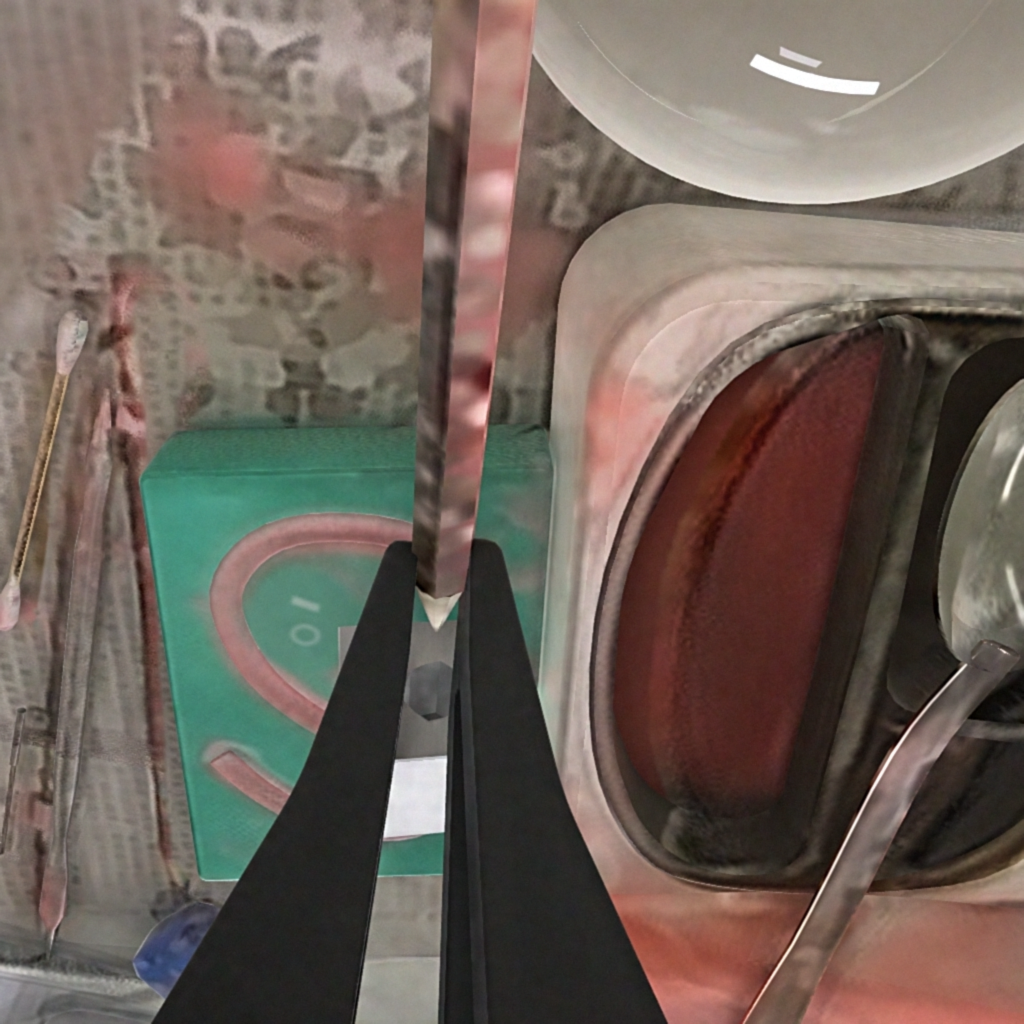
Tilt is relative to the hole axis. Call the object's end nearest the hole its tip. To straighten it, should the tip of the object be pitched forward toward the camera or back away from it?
The tip should be pitched back away from the camera.
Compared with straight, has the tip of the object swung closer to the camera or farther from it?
closer
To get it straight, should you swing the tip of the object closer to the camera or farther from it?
farther
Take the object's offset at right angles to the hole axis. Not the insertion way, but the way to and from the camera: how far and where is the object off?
3 mm too far from the camera
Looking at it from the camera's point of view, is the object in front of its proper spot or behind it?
behind
